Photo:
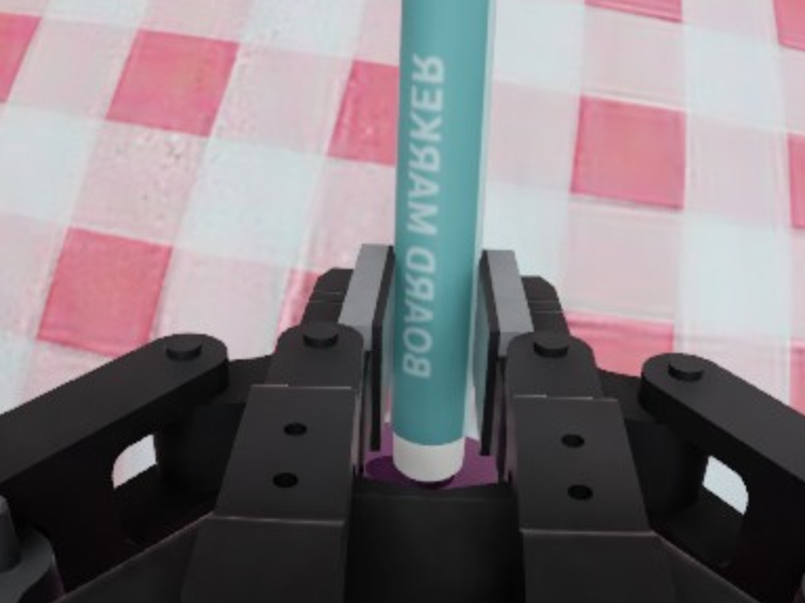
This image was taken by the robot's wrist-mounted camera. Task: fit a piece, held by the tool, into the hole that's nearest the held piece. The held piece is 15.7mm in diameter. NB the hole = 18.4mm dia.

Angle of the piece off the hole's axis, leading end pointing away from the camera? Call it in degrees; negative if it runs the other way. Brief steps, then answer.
If it were straight, the piece would be seen about 68° from end-on
It's seen about 54° from end-on
Its tail end leans 68 - 54 = 14° nearer to the camera, so its leading end points further from the camera
Answer: 14
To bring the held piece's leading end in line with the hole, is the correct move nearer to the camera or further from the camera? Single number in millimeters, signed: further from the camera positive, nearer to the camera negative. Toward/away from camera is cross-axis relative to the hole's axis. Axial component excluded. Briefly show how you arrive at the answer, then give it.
Leading end at [428, 463], hole at [409, 472]
Gap along the axis ≈ 3.4 mm
Pushed straight in, it lands at [426, 479]
Its miss has a component of 4.8 px nearer to the camera
Scale that way ≈ 1.85 px/mm
Offset = 4.8 / 1.85 = 2.6 mm
Answer: 2.6
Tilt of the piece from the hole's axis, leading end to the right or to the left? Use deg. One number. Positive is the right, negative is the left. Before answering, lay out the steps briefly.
Leading end at [428, 463]
50 mm back along its center line: [438, 231]
If it were straight, that would be at [459, 218]
The difference has a component of 19.1 px to the left
At about 5.44 px/mm, that's 19.1 / 5.44 = 3.5 mm
Its tail end leans asin(3.5 / 50) = 4° that way, so its leading end points to the right
Answer: 4
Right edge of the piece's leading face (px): [462, 466]
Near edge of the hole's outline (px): [406, 489]
